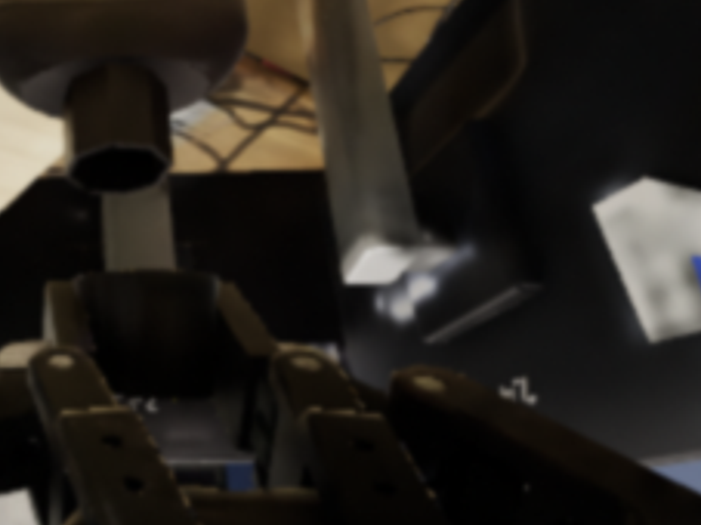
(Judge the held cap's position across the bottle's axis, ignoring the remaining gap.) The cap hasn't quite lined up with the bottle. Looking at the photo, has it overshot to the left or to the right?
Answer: It has overshot to the right.
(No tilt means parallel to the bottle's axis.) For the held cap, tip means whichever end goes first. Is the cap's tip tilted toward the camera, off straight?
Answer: Yes.
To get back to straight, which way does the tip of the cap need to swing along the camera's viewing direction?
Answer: Away from the camera
